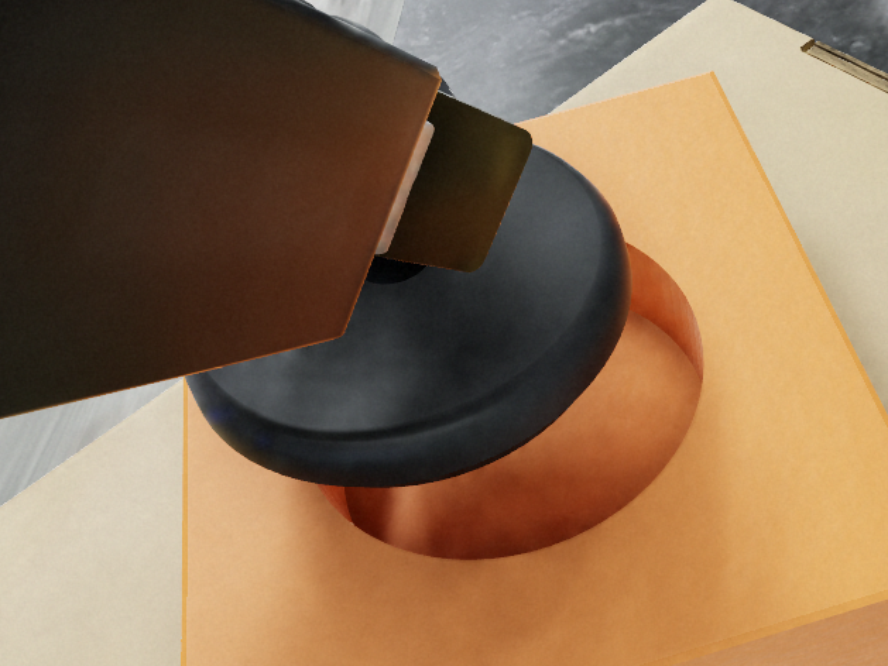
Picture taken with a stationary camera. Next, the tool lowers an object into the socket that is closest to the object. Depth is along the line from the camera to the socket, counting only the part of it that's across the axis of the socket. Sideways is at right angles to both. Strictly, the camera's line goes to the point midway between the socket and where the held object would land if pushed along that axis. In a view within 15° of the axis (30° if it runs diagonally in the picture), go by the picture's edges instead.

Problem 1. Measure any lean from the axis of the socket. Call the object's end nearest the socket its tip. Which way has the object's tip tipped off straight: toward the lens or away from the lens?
Toward the lens, by 2.7°.
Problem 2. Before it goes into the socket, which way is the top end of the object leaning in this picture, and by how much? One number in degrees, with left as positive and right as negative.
-2.4°
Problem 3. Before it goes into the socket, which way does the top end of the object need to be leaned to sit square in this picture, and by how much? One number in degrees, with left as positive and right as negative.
2.4°
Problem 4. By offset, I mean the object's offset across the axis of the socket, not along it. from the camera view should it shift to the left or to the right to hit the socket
to the right
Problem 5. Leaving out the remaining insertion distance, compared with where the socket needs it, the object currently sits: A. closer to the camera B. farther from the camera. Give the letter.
B
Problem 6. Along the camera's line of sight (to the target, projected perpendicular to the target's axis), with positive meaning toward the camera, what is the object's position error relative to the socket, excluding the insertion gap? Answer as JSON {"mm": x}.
{"mm": -4.6}
